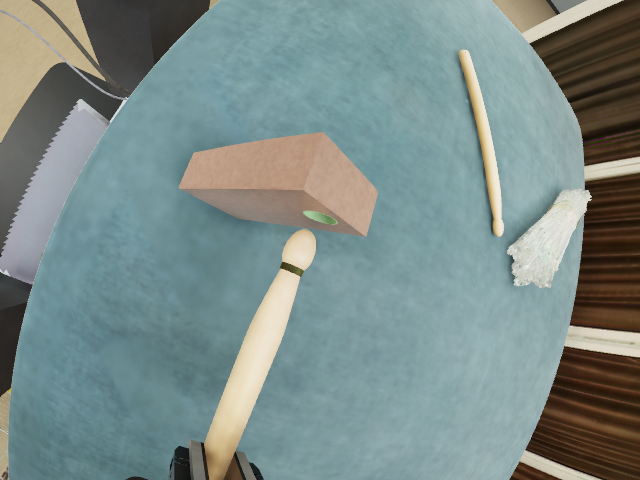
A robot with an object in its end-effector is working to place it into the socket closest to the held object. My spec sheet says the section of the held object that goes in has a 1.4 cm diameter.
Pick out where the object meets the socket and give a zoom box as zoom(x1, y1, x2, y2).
zoom(210, 170, 370, 330)
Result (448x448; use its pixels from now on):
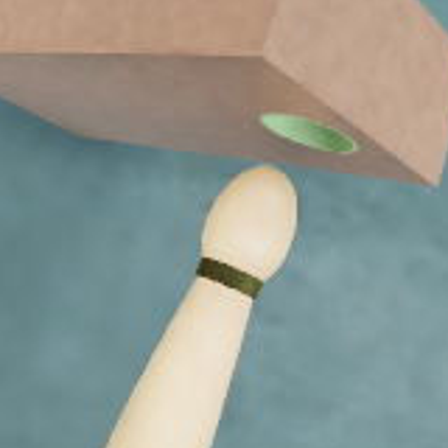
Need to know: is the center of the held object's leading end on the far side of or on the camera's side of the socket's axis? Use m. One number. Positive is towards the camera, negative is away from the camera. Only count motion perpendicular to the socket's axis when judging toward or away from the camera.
-0.0084
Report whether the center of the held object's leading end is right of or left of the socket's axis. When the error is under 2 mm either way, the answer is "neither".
left
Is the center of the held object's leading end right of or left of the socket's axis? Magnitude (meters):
left, 0.0033 m
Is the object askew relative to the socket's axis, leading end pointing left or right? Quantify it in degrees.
right, 5.1°
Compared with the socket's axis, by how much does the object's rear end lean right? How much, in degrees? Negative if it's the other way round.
-5.1
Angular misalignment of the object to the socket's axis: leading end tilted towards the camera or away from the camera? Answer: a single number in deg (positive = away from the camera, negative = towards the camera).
1.7
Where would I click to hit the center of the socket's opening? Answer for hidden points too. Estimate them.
(308, 133)
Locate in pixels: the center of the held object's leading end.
(275, 169)
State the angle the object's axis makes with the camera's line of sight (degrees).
77.3°
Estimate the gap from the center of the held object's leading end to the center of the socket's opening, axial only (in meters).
0.0053 m
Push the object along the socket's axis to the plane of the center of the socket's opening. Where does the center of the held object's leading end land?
(284, 139)
